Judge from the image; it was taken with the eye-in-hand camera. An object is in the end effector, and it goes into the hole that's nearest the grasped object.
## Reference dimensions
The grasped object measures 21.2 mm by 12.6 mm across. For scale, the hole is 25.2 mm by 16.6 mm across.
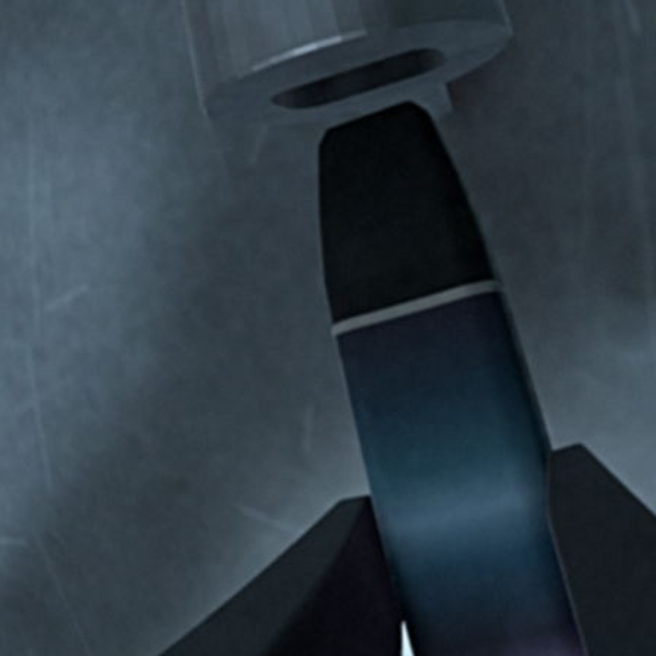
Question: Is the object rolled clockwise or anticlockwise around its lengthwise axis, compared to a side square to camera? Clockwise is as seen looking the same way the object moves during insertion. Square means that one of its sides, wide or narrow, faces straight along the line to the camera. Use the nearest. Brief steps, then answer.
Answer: Across its leading end, its midline runs from (320, 137) to (423, 101)
Square to the camera, that would run from (317, 132) to (425, 106)
So it's rolled about 14° anticlockwise
Final answer: Anticlockwise

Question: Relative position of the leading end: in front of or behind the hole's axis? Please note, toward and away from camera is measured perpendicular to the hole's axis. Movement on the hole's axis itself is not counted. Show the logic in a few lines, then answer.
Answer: Leading end at (371, 120), hole at (360, 81)
Gap along the axis ≈ 6.5 mm
Pushed straight in, it lands at (359, 75)
Its miss has a component of 5.8 px toward the viewer
Scale that way ≈ 1.61 px/mm
Offset = 5.8 / 1.61 = 3.6 mm
Final answer: In front

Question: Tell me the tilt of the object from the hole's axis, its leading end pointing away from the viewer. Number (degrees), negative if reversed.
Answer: 14

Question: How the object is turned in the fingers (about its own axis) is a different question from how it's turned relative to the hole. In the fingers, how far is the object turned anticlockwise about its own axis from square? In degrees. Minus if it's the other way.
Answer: 1

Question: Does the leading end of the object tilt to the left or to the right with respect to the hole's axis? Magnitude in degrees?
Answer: 1° right
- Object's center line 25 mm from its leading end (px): (415, 295)
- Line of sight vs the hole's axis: 77°
